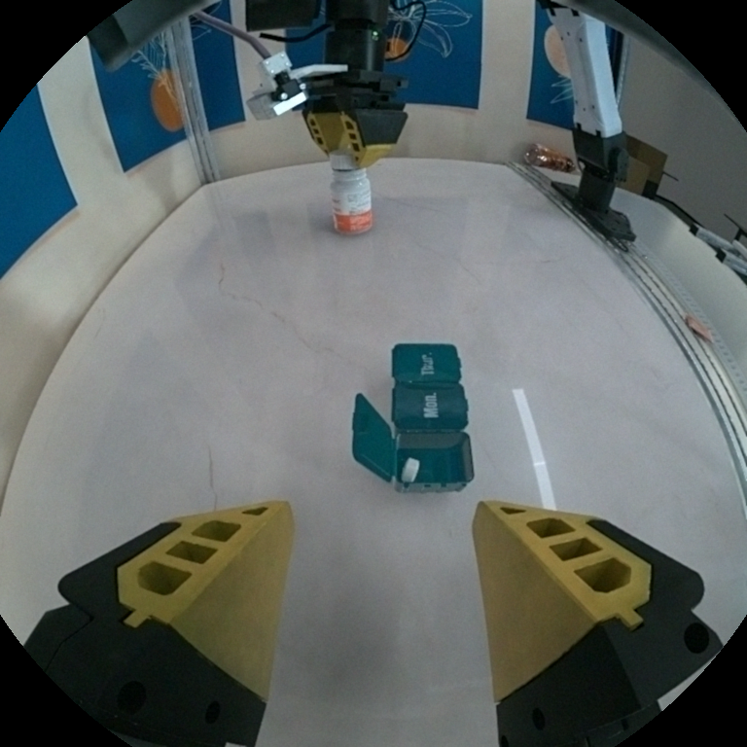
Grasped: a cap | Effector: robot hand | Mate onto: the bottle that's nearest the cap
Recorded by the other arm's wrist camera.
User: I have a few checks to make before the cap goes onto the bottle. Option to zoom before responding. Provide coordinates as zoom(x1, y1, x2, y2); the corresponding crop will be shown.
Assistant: zoom(300, 110, 400, 210)
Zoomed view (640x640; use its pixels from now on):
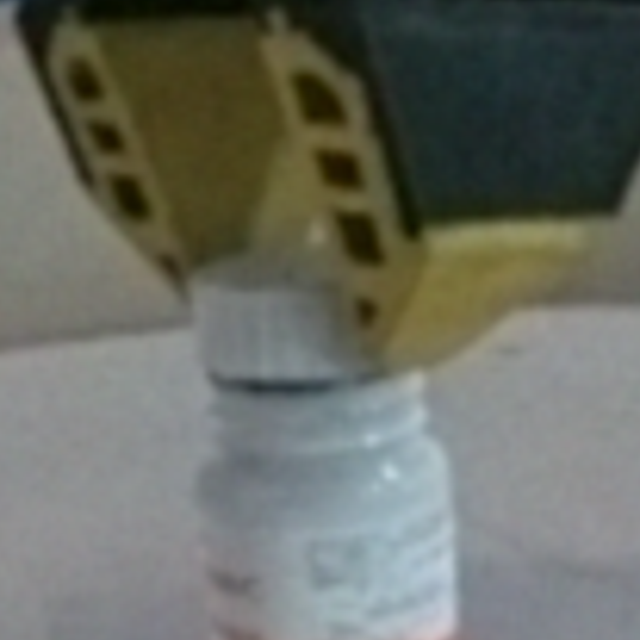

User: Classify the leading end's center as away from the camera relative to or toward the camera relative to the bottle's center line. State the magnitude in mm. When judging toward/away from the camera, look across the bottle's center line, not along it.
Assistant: Can't tell exactly from this view: somewhere between 12.0 mm toward and 7.0 mm away. A closer look or another angle would help.

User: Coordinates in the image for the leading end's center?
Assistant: (324, 349)

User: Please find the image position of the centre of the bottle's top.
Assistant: (311, 360)

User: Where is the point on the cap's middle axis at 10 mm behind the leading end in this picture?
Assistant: (321, 294)

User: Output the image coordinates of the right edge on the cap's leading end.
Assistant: (453, 343)

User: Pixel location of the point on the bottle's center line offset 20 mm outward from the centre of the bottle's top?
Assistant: (302, 251)

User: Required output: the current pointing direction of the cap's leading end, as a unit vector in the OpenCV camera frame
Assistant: [0.01, 0.60, 0.80]

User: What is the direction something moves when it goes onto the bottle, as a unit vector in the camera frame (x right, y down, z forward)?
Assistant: [0.04, 0.59, 0.80]

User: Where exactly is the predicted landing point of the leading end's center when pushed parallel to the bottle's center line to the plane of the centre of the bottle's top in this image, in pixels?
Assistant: (325, 367)
